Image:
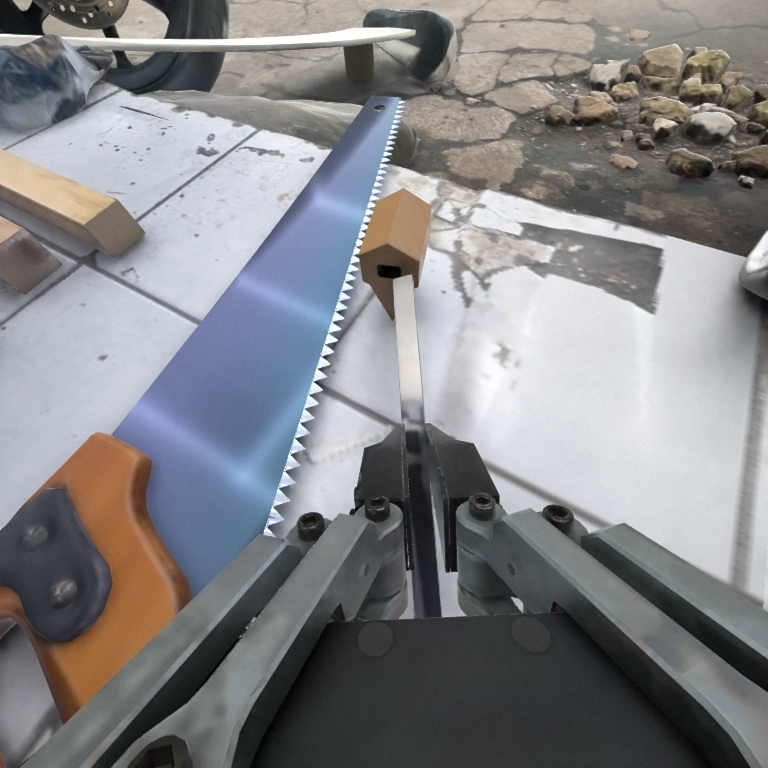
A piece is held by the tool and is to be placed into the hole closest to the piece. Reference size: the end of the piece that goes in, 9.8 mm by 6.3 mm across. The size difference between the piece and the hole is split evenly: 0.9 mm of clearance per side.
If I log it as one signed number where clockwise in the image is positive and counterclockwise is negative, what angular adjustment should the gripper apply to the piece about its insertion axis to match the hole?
8°
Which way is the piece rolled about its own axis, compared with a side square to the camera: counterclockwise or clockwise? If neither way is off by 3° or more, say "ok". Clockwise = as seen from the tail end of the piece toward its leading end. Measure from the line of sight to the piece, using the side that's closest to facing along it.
counterclockwise
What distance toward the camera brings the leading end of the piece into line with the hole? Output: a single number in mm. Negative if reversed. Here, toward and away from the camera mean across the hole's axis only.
-2.3
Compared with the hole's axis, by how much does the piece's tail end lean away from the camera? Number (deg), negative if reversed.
+2
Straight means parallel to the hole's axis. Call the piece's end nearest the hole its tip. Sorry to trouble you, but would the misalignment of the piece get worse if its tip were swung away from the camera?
No
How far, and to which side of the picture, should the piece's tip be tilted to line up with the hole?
15° to the right
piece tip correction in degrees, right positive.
15
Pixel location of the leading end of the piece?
(403, 280)
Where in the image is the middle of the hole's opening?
(389, 271)
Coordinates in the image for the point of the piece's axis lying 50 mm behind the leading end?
(410, 374)
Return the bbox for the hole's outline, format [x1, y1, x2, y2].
[377, 264, 400, 279]
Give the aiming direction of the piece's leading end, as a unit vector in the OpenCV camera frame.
[-0.04, -0.92, 0.39]
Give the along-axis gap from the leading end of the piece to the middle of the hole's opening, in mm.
5.0 mm
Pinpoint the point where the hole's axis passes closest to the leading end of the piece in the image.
(387, 279)
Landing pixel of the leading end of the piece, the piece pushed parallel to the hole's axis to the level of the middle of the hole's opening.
(405, 272)
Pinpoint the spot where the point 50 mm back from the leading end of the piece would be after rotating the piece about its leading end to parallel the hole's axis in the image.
(381, 367)
